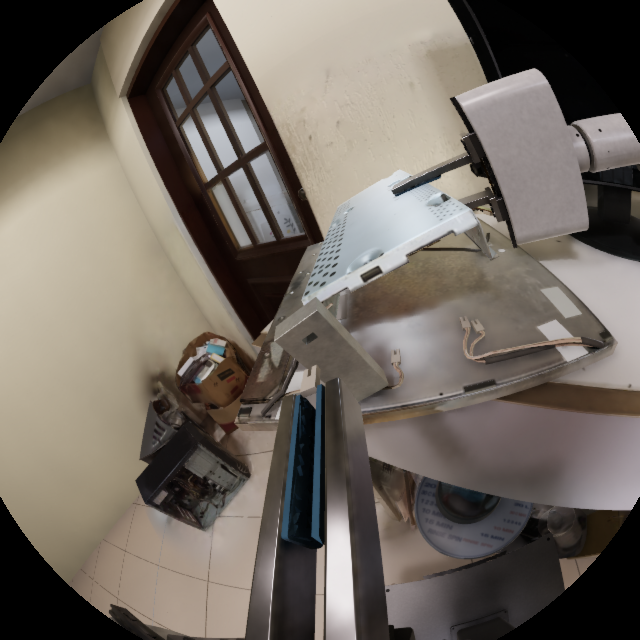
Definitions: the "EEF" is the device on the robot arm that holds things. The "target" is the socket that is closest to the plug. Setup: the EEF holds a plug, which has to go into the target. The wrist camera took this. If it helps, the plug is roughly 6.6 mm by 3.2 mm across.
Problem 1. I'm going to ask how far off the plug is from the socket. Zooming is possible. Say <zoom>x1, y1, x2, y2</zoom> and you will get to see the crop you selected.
<zoom>250, 300, 370, 420</zoom>
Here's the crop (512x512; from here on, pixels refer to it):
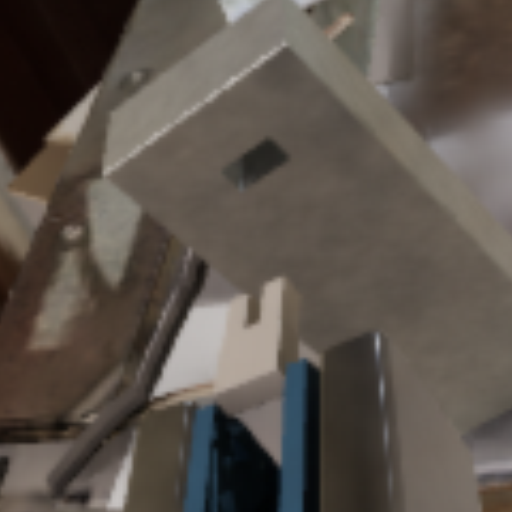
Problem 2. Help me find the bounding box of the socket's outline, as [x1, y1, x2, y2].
[219, 136, 291, 191]
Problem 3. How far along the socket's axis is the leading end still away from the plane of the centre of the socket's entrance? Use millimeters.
28.0 mm
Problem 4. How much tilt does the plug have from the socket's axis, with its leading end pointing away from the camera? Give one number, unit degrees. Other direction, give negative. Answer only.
7
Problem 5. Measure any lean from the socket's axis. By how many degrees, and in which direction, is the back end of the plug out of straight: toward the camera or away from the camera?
7°, toward the camera
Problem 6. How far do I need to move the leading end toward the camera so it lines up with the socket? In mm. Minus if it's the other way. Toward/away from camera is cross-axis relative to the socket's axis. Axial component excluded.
-5.4
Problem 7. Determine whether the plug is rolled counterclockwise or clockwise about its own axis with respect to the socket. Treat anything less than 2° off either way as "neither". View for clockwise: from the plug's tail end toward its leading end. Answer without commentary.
clockwise
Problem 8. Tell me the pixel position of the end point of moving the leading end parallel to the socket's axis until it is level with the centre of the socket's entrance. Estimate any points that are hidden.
(255, 126)
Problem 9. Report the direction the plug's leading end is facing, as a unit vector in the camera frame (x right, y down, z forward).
[0.05, -0.44, 0.90]
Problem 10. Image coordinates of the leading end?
(265, 299)
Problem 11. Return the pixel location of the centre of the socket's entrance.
(255, 164)
